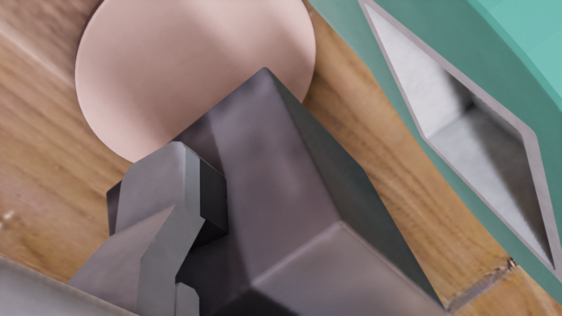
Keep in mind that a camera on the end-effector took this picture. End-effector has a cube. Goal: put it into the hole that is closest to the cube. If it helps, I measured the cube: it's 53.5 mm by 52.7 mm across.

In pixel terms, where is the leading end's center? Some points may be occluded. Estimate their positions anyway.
(356, 188)
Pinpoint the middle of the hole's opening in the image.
(458, 135)
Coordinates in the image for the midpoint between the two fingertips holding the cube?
(261, 226)
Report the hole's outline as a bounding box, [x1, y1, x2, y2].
[363, 1, 556, 272]
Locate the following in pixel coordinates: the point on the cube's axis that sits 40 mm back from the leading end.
(229, 277)
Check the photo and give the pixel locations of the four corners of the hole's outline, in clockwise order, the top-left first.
(363, 1), (521, 132), (556, 272), (425, 137)
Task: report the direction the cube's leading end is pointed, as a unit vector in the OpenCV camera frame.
[0.78, -0.58, -0.22]
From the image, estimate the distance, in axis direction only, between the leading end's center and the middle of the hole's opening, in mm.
28 mm
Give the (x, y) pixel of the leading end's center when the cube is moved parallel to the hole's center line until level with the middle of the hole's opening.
(452, 121)
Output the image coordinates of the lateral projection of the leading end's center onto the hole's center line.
(365, 200)
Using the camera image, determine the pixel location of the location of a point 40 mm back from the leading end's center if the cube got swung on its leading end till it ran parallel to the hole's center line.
(221, 281)
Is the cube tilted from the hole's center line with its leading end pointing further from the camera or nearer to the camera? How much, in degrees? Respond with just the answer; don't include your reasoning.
nearer, 9°
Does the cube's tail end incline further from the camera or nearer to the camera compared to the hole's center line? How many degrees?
further, 9°
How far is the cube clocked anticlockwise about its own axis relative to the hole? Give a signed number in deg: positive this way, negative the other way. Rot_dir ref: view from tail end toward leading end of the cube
1
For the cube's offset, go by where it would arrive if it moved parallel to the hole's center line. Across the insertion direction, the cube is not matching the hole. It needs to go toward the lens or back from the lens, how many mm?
Back from the lens, 3 mm.
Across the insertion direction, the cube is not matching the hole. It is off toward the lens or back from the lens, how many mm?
Toward the lens, 3 mm.
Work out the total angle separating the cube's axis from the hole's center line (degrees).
9°
